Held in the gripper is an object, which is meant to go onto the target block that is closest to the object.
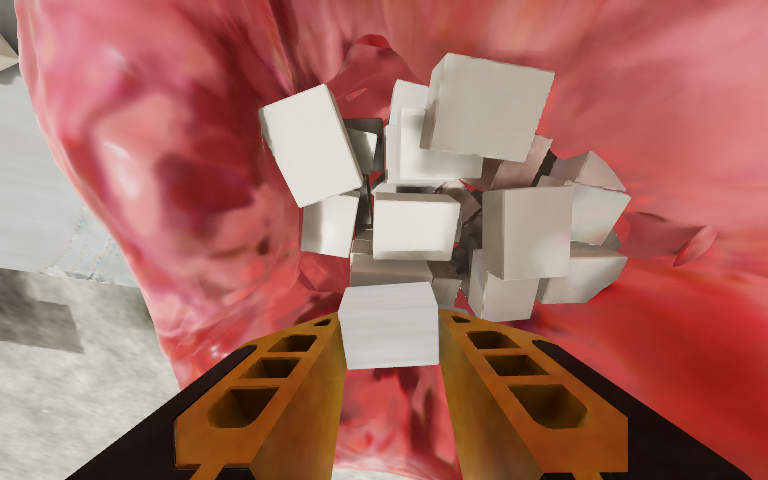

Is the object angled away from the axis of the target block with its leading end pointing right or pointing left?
Right
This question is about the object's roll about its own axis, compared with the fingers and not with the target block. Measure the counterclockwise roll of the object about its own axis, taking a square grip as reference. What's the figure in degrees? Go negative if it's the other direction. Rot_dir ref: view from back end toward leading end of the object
2
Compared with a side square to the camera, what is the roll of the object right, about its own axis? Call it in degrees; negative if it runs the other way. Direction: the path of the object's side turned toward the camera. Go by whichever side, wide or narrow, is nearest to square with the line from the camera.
-4
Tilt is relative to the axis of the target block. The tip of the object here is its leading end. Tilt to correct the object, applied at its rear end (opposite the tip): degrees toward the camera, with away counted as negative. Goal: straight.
-5°
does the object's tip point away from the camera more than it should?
yes
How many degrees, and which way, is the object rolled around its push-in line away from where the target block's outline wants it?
10° counterclockwise.
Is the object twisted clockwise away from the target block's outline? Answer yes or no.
No
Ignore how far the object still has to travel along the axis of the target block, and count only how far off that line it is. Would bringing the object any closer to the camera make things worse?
No
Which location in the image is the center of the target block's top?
(389, 300)
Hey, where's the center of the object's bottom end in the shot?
(389, 310)
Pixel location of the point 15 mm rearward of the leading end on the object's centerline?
(390, 335)
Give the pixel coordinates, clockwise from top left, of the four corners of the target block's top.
(349, 271), (434, 275), (424, 324), (348, 323)
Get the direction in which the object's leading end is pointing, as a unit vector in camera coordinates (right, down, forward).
[0.02, -0.32, 0.95]
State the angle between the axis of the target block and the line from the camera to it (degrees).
38°
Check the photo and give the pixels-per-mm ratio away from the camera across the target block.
1.8
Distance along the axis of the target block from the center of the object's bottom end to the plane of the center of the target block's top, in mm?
2 mm
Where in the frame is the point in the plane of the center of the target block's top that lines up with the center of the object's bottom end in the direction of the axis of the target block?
(389, 307)
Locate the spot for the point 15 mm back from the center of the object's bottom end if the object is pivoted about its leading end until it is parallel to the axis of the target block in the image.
(392, 337)
